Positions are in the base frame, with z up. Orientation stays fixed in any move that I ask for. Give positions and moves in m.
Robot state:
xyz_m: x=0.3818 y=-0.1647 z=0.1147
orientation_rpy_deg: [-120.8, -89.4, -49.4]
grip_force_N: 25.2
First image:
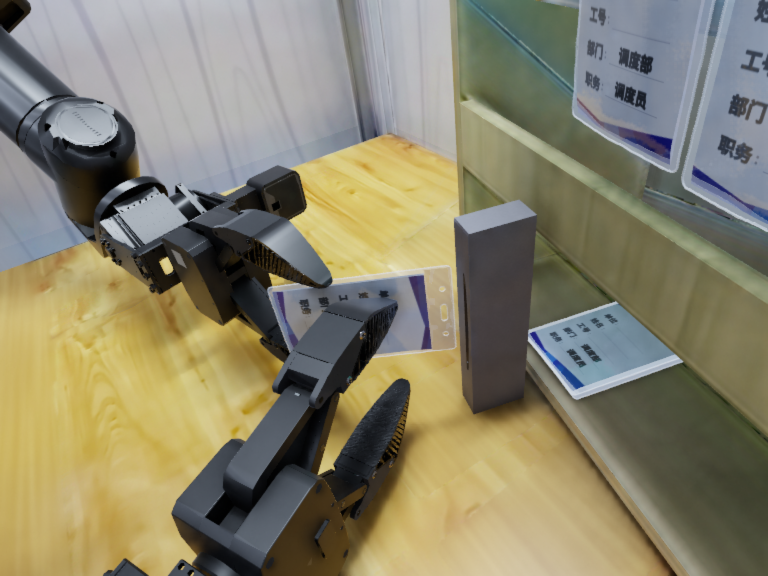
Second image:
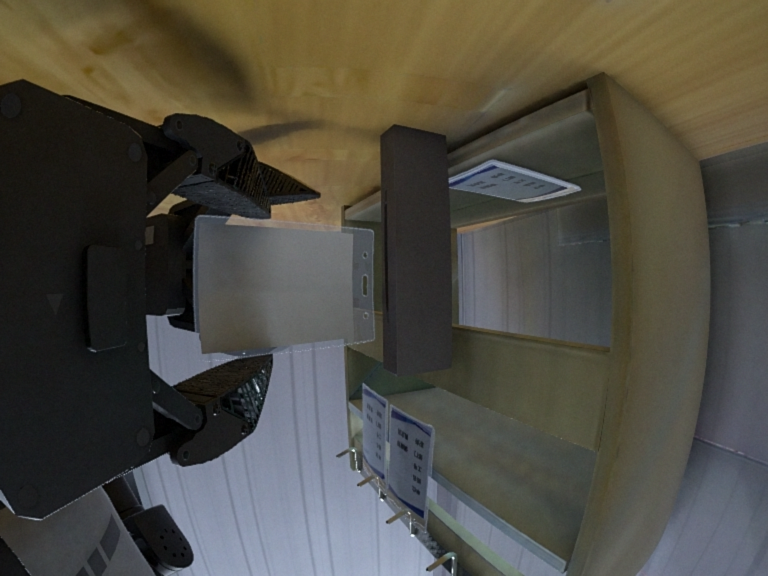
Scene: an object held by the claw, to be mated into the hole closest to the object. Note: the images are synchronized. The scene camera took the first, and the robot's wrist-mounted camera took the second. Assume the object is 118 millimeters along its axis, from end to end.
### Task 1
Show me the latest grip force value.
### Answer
25.2 N
